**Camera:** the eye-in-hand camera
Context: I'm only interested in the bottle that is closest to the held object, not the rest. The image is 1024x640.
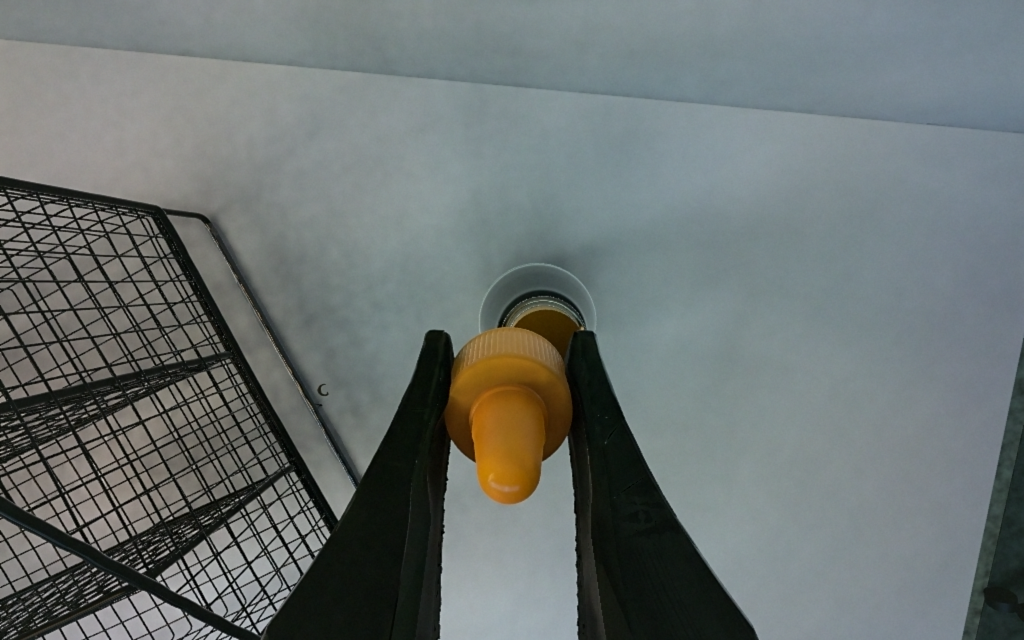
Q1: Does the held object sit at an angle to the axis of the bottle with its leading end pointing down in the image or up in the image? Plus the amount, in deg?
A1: up, 10°

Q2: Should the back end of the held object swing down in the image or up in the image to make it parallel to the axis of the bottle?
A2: up

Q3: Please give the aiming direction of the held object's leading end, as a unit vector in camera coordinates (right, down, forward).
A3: [-0.02, -0.28, 0.96]

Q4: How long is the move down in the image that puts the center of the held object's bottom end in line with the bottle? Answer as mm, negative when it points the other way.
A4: -4.4

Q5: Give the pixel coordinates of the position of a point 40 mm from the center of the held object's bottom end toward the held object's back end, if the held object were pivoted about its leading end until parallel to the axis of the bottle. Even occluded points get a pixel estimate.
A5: (503, 435)

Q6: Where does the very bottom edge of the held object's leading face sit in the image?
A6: (508, 434)

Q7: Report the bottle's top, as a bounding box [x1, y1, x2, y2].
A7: [507, 309, 584, 385]

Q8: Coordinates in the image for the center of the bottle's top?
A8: (545, 347)

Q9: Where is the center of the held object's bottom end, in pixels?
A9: (508, 382)

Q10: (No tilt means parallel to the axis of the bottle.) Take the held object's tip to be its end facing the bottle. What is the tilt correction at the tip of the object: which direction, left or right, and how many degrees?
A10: Right, 2°

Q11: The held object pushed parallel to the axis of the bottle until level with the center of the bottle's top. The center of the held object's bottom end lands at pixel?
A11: (510, 361)

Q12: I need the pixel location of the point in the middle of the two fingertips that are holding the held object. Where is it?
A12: (509, 347)

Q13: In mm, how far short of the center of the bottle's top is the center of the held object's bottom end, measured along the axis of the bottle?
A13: Can't tell exactly when looking along the axis: roughly 21 to 37 mm. A look from the side would settle it.

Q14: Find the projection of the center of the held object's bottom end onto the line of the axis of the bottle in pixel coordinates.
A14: (551, 366)
